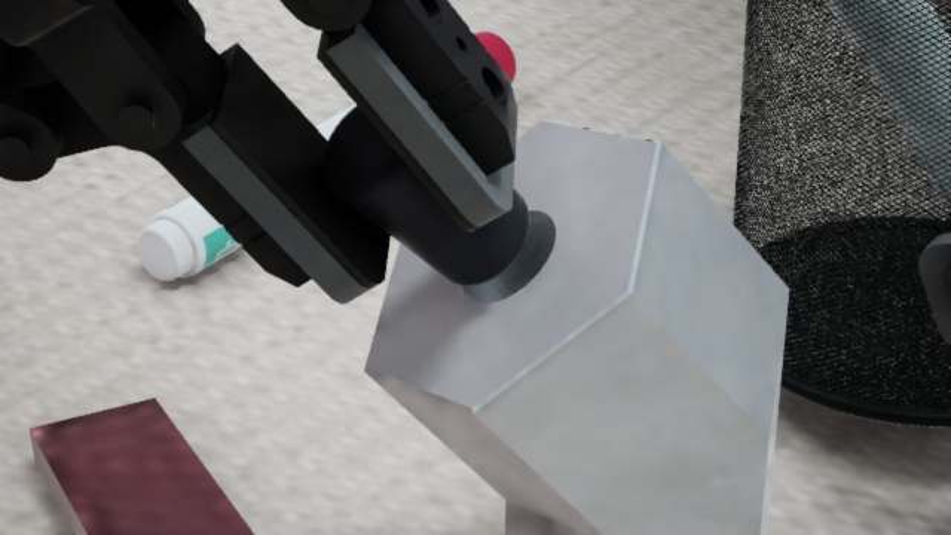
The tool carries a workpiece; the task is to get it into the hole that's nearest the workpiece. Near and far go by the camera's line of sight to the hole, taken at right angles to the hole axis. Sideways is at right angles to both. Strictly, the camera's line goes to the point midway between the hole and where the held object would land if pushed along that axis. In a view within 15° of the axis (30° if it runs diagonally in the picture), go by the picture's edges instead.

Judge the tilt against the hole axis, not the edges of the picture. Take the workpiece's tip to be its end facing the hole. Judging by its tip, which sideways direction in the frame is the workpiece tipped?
Right

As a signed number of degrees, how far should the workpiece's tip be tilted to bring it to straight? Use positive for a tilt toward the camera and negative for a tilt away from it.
+8°
